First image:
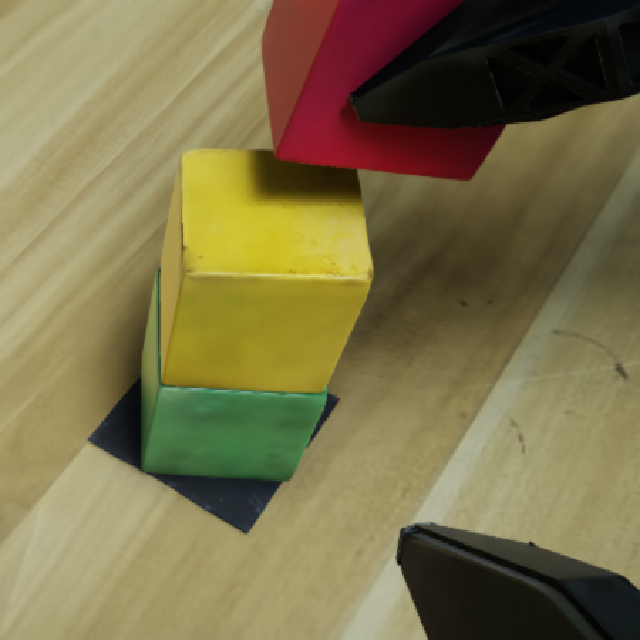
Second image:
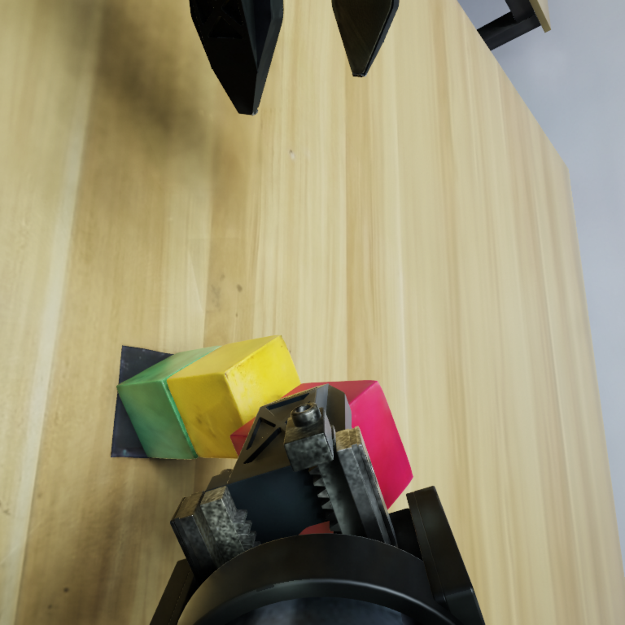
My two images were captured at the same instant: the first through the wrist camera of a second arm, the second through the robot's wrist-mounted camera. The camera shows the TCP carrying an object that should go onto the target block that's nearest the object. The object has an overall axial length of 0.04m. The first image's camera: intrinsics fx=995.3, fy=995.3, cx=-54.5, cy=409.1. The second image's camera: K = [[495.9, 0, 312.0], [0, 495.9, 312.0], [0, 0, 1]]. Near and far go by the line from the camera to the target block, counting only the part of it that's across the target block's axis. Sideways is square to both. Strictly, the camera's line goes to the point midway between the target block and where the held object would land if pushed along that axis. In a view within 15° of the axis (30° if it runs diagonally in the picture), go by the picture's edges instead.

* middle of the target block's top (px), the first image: (272, 208)
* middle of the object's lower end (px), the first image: (358, 108)
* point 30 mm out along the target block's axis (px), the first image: (306, 91)
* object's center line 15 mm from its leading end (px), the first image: (388, 46)
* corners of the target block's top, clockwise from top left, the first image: (177, 145), (354, 149), (380, 280), (183, 273)
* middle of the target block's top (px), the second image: (271, 393)
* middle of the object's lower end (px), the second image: (286, 452)
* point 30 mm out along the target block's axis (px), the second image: (328, 389)
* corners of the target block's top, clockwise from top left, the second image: (222, 372), (282, 332), (313, 411), (259, 461)
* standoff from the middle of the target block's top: 13 mm
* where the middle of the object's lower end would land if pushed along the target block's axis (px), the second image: (262, 452)
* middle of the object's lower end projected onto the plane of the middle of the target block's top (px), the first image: (341, 156)

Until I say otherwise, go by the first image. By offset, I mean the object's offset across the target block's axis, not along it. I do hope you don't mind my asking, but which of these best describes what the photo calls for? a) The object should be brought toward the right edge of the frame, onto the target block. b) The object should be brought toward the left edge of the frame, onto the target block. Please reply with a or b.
b

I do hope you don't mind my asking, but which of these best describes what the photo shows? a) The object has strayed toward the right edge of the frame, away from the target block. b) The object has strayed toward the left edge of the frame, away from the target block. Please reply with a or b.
a

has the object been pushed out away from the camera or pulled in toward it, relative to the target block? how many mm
pushed out away from the camera, 21 mm

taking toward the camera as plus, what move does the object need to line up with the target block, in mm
+21 mm

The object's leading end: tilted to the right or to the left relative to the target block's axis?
left

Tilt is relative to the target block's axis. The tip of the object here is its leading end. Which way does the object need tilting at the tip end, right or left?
Right

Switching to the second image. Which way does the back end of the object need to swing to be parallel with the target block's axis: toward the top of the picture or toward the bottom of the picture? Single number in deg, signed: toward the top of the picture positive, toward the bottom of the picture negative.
+3

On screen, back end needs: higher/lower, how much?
Higher, 3°

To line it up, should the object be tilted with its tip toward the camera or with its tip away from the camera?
Tilt it 5° with its tip toward the camera.

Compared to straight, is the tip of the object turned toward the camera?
No
